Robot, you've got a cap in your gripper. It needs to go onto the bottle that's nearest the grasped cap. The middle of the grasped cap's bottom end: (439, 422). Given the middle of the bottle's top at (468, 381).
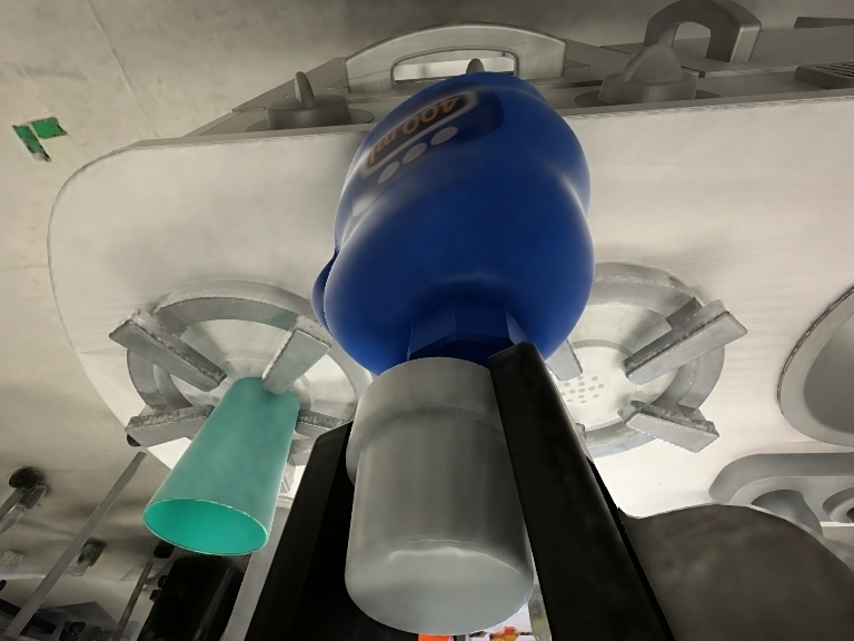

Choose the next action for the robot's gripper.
Swing the cap's tail end 7° away from the viewer, pivoting on its leading end. Shift the cap 4.5 mm to the right and 4.8 mm toward the viewer. Then slide it straight on.
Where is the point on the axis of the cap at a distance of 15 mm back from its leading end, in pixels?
(438, 515)
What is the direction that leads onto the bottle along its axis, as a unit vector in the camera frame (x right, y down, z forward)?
[0.02, -0.61, 0.79]
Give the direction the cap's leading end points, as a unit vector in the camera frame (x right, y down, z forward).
[0.04, -0.51, 0.86]
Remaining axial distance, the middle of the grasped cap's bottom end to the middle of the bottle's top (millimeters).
3.9 mm
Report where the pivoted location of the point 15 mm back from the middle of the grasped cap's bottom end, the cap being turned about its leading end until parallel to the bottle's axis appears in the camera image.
(439, 523)
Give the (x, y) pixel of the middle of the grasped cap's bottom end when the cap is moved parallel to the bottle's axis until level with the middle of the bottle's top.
(439, 402)
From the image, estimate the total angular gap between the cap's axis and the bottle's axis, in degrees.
7
